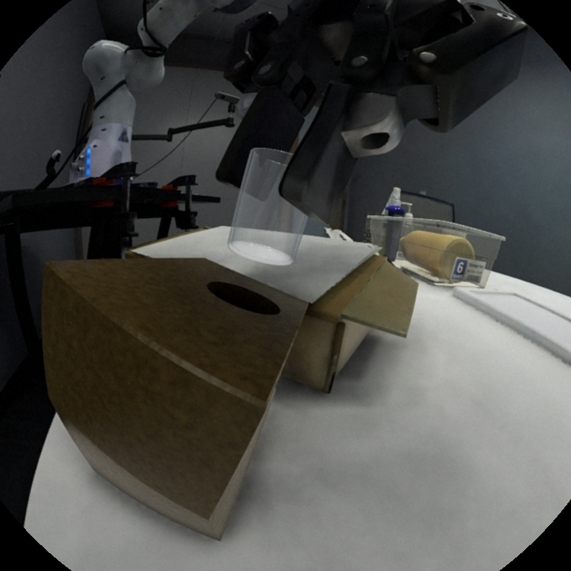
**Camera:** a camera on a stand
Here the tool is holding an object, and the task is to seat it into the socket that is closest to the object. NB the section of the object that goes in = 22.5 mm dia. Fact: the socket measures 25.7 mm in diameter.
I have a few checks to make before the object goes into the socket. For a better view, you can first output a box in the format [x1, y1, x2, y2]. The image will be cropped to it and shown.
[110, 100, 370, 360]
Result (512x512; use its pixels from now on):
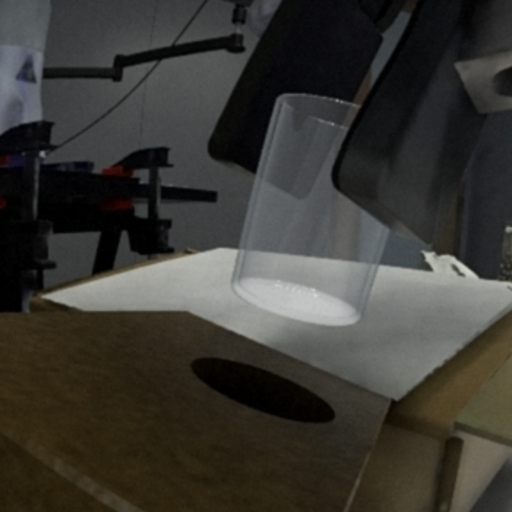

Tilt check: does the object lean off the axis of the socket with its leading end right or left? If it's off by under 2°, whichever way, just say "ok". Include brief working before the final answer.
Leading end at x=295, y=303
30 mm back along its center line: x=346, y=124
If it were straight, that would be at x=363, y=136
The difference has a component of 19.9 px left
At about 6.25 px/mm, that's 19.9 / 6.25 = 3.2 mm
Its tail end leans asin(3.2 / 30) = 6° that way, so its leading end points right
Answer: right

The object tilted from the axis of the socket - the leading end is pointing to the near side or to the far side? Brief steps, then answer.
If it were straight, the object would be seen about 86° from end-on
It's seen about 77° from end-on
Its tail end leans 86 - 77 = 9° to the near side, so its leading end points to the far side
Answer: far side

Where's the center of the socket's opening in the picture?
x=263, y=387

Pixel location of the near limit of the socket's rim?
x=255, y=409

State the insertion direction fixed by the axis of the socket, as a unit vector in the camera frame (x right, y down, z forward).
[-0.37, 0.92, 0.15]

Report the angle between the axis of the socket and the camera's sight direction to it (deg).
75

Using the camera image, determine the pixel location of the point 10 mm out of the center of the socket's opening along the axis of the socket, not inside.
x=284, y=331

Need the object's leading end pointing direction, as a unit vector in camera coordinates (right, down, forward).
[-0.28, 0.91, 0.31]

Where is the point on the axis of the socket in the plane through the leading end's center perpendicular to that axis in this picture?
x=295, y=303

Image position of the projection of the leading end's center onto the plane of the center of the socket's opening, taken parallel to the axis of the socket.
x=264, y=387
